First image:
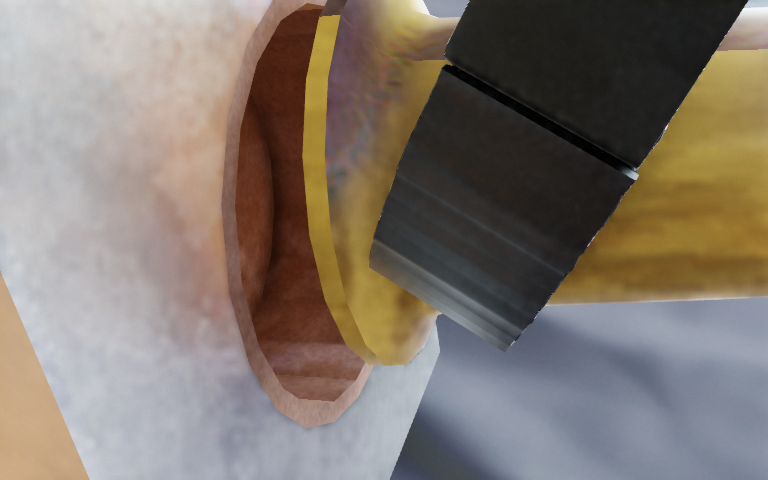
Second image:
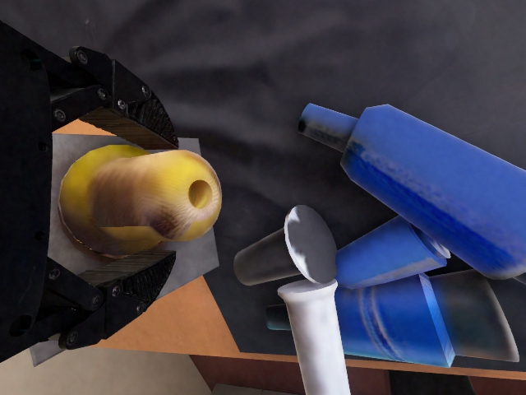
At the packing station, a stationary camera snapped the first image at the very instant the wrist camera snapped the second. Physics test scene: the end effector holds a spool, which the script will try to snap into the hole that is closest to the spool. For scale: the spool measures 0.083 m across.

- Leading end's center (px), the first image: [386, 168]
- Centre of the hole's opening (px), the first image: [333, 206]
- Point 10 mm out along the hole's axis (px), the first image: [377, 206]
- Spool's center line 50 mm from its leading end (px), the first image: [630, 159]
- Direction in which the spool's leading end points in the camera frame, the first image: [-0.94, 0.01, 0.34]
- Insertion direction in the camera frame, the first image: [-0.94, -0.01, 0.33]
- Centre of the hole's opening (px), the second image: [131, 206]
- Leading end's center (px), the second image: [128, 199]
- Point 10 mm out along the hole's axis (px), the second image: [136, 205]
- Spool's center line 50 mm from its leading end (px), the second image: [162, 197]
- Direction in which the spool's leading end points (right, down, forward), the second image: [-0.79, 0.04, 0.61]
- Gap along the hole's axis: 11.3 mm
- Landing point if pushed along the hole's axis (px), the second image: [121, 200]
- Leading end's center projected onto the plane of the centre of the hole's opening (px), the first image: [337, 169]
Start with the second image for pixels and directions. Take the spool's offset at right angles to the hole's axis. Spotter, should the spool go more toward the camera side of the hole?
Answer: No
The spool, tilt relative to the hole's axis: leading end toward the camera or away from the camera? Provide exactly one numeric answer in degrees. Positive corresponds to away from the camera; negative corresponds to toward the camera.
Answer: 1
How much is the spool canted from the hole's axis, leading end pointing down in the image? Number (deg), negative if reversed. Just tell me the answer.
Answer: 0
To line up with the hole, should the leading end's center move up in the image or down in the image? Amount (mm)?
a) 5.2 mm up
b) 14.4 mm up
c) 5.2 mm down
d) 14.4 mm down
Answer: c
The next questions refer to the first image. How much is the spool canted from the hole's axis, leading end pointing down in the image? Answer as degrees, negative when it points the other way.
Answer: 1
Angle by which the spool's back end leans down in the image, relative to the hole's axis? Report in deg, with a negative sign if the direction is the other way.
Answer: -1
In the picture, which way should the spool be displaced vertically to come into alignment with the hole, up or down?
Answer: Down
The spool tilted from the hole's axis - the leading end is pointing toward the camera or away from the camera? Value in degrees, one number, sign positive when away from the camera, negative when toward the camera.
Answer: 0
